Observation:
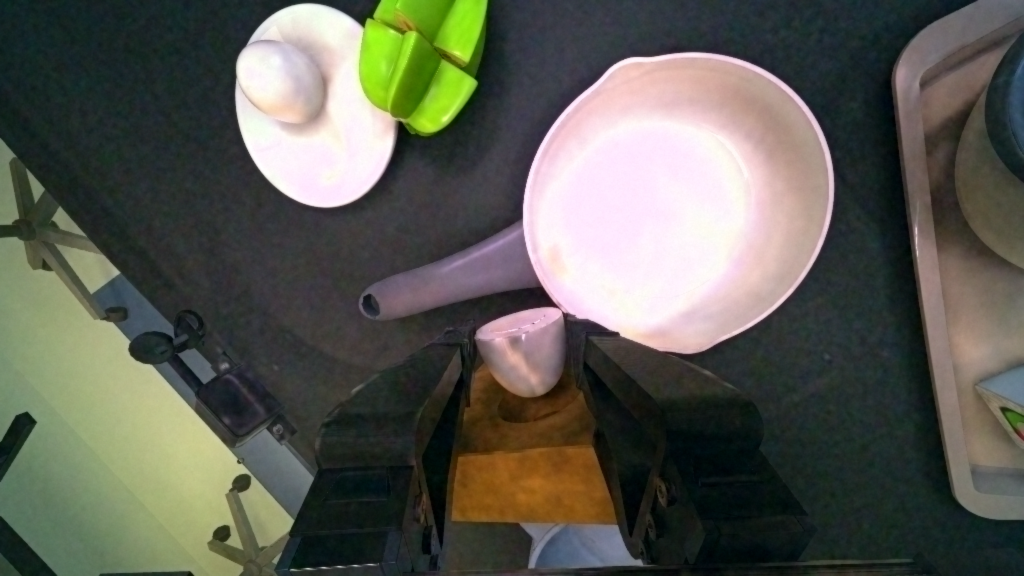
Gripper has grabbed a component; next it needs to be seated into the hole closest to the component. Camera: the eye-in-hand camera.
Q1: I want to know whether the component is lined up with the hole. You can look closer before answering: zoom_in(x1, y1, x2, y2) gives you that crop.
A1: zoom_in(460, 300, 640, 480)
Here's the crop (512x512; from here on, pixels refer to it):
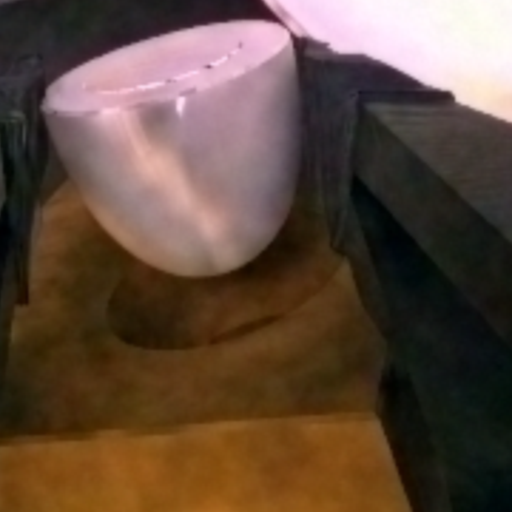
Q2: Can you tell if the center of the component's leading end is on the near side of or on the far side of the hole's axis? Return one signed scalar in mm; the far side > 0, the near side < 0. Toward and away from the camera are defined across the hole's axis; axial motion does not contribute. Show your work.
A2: Leading end at (220, 263), hole at (224, 272)
Gap along the axis ≈ 2.1 mm
Pushed straight in, it lands at (225, 276)
Its miss has a component of 4.8 px to the near side
Scale that way ≈ 3.19 px/mm
Offset = 4.8 / 3.19 = 1.5 mm
Final answer: -1.5
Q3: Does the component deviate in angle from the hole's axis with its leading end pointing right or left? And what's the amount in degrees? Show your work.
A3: Leading end at (220, 263)
30 mm back along its center line: (164, 66)
If it were straight, that would be at (150, 71)
The difference has a component of 14.6 px right
At about 7.21 px/mm, that's 14.6 / 7.21 = 2.0 mm
Its back end leans asin(2.0 / 30) = 4° that way, so its leading end points left
Final answer: 4° left
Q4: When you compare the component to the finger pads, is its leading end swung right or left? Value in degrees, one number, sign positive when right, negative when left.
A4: 15
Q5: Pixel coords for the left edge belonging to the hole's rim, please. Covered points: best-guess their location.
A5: (105, 317)
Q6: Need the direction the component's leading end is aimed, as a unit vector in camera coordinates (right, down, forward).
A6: [0.27, 0.95, 0.14]
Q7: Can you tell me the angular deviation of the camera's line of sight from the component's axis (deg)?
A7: 65
